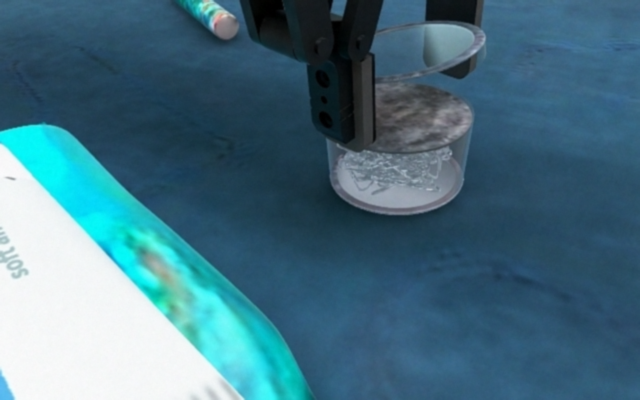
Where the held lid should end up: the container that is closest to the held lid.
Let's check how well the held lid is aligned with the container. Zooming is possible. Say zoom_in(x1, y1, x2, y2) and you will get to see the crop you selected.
zoom_in(240, 0, 560, 320)
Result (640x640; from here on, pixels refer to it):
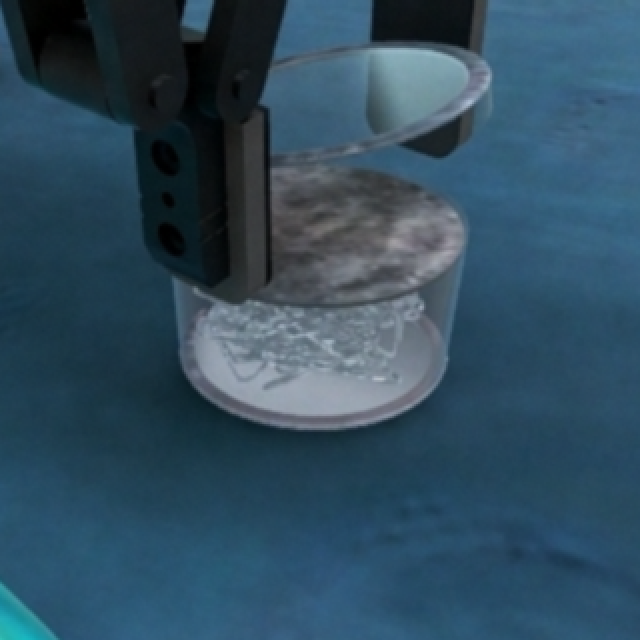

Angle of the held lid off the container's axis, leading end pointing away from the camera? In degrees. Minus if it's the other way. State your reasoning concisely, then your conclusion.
If it were straight, the held lid would be seen about 66° from end-on
It's seen about 70° from end-on
Its back end leans 70 - 66 = 4° further from the camera, so its leading end points nearer to the camera
Final answer: -4

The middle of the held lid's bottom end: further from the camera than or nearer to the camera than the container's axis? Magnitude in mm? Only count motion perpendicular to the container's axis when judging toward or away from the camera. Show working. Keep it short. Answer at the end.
Leading end at [328, 127], container at [316, 227]
Gap along the axis ≈ 19.4 mm
Pushed straight on, it lands at [324, 219]
Its miss has a component of 8.7 px further from the camera
Scale that way ≈ 2.4 px/mm
Offset = 8.7 / 2.4 = 3.6 mm
Final answer: 3.6 mm further

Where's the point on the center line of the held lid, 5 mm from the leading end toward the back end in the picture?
[324, 102]

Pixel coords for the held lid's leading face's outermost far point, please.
[331, 77]

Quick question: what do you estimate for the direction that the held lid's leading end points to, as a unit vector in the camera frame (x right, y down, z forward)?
[0.22, 0.84, 0.50]
